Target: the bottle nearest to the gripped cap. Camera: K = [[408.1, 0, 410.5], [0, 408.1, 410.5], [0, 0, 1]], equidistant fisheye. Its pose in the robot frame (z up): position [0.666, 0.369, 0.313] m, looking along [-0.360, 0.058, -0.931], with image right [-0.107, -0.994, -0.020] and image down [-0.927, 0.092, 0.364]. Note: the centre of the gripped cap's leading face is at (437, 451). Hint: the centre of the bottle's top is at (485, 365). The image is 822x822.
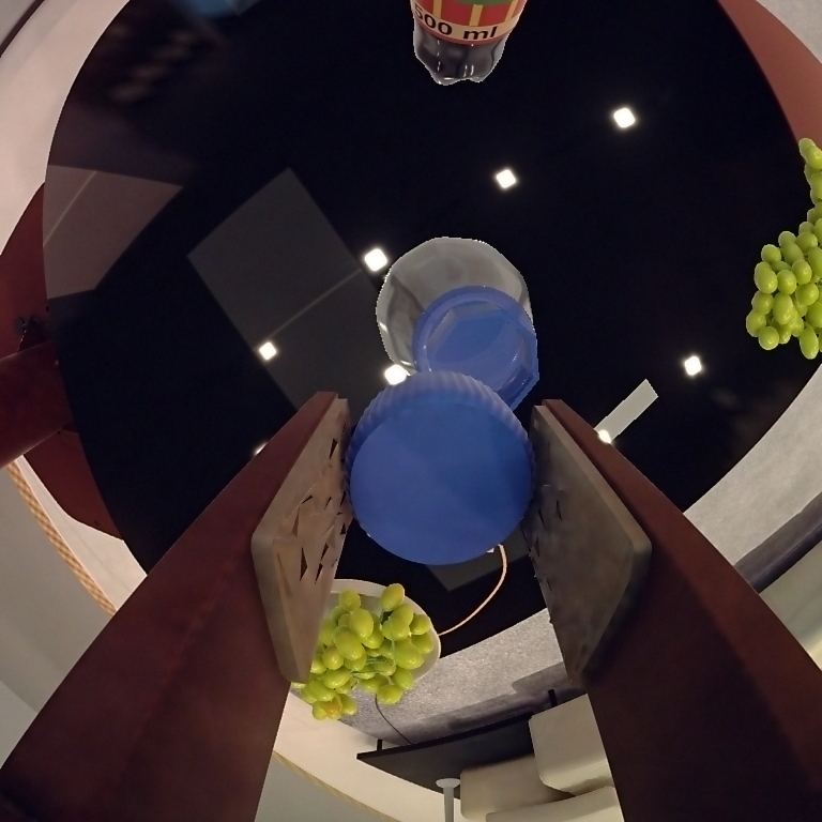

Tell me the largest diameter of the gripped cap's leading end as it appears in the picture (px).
164 px
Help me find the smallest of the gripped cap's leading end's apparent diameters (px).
152 px
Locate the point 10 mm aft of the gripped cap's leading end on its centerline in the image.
(439, 474)
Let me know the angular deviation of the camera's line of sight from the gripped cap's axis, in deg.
22°
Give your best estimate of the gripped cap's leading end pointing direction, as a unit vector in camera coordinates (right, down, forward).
[0.02, -0.27, 0.96]
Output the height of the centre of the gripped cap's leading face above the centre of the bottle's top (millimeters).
17.0 mm
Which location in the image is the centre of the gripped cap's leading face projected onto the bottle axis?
(500, 391)
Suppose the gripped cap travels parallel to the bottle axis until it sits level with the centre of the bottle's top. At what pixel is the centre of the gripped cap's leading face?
(434, 416)
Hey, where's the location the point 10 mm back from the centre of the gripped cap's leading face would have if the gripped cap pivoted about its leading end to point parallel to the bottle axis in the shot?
(439, 480)
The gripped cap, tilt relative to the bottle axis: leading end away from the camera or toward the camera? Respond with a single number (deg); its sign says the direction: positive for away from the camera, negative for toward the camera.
5
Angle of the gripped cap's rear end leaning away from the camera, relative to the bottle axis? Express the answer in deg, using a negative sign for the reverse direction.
-5
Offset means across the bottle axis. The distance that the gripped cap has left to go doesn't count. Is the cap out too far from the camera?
Yes
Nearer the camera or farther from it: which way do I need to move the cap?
Nearer the camera.
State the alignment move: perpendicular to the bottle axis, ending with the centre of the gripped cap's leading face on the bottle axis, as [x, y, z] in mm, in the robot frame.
[10.6, -12.0, 0.0]
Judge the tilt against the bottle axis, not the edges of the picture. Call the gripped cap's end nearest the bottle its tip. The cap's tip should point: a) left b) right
b
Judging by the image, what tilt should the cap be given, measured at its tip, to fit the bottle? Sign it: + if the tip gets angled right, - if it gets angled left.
2°
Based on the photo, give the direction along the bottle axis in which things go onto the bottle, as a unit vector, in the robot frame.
[0.00, 0.00, -1.00]
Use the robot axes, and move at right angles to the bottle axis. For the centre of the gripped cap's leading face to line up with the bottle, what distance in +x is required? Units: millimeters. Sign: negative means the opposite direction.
10.6
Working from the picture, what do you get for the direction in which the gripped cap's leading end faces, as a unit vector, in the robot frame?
[-0.10, 0.01, -1.00]
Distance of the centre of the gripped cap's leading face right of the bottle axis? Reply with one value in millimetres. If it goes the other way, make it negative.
-13.8
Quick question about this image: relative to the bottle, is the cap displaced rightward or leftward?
It's displaced leftward.
